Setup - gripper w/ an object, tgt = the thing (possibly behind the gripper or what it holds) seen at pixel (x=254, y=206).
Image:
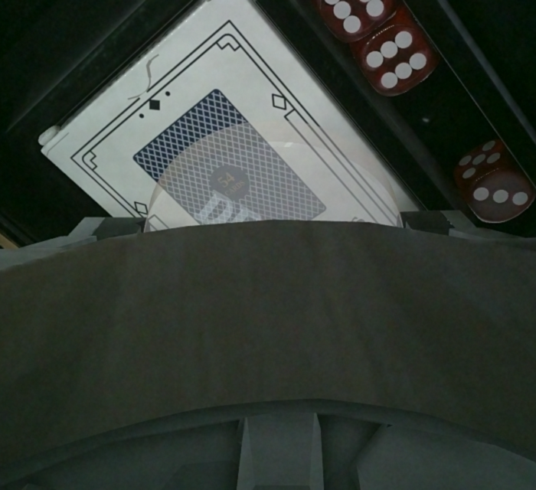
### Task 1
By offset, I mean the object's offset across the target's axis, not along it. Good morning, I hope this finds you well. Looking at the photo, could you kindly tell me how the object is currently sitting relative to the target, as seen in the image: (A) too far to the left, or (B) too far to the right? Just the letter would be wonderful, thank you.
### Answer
B

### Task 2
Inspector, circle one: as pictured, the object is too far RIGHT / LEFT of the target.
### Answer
Right

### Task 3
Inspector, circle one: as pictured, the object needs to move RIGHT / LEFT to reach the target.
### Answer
Left

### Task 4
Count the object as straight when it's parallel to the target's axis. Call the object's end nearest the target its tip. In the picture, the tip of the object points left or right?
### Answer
left

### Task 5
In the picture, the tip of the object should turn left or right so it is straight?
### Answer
right

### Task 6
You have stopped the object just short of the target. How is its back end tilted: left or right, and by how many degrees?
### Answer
Right, 7°

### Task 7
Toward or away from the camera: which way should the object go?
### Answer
Toward the camera

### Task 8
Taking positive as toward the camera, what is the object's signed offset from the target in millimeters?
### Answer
-1.7 mm

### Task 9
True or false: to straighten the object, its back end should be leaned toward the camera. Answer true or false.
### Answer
true

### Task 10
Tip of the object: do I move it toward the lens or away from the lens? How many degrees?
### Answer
Away from the lens, 4°

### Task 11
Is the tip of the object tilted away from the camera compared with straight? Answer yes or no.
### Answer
no
